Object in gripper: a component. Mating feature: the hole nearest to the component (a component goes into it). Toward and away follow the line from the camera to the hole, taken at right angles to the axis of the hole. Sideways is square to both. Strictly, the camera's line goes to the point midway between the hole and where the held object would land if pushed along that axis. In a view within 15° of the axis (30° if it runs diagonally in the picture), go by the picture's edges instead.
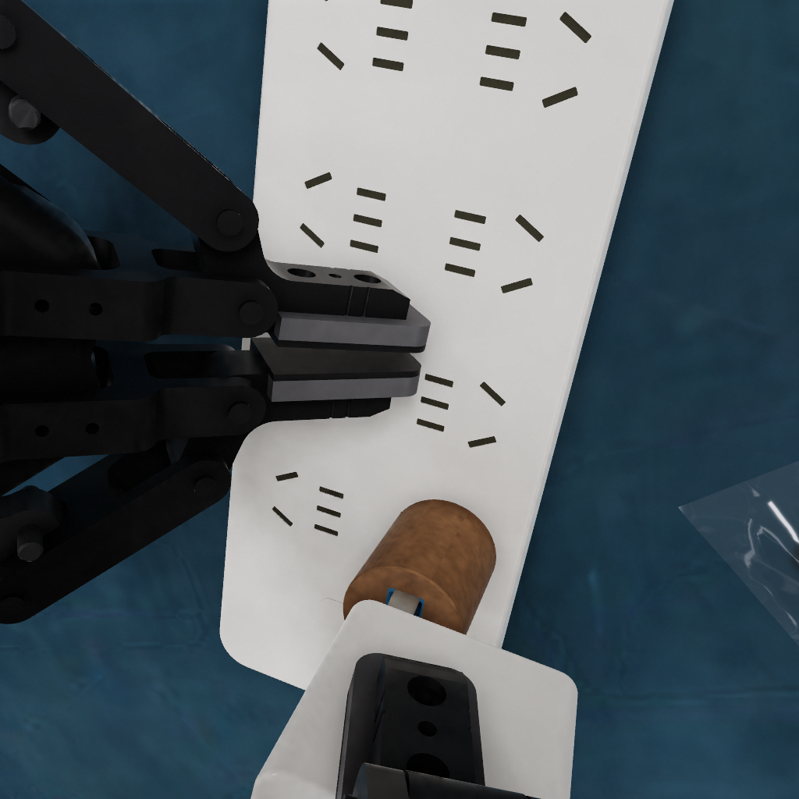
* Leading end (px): (400, 616)
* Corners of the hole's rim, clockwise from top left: (389, 590), (422, 602), (411, 655), (379, 643)
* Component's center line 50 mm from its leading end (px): (329, 775)
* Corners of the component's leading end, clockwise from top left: (395, 588), (420, 597), (405, 645), (381, 635)
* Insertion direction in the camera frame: [0.33, -0.34, 0.88]
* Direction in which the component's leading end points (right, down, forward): [0.26, -0.31, 0.91]
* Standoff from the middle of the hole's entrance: 3.2 mm
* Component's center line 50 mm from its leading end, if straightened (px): (309, 777)
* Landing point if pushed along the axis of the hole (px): (404, 609)
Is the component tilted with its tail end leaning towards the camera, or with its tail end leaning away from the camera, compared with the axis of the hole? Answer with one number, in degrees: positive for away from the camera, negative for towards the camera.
-4
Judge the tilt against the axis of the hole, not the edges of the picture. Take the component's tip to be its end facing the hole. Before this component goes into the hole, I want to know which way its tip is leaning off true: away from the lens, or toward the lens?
Away from the lens
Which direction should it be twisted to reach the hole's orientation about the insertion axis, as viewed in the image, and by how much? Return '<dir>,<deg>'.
counterclockwise,4
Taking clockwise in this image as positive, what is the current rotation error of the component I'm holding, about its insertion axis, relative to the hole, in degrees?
+4°
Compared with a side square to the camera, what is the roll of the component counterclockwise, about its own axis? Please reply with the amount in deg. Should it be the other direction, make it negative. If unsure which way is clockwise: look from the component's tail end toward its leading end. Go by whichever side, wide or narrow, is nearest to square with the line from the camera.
6
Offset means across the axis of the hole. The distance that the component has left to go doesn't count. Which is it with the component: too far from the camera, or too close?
Too close to the camera, 4.4 mm.
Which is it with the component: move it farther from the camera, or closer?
Move it farther from the camera, 4.4 mm.
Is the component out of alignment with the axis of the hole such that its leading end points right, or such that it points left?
Left
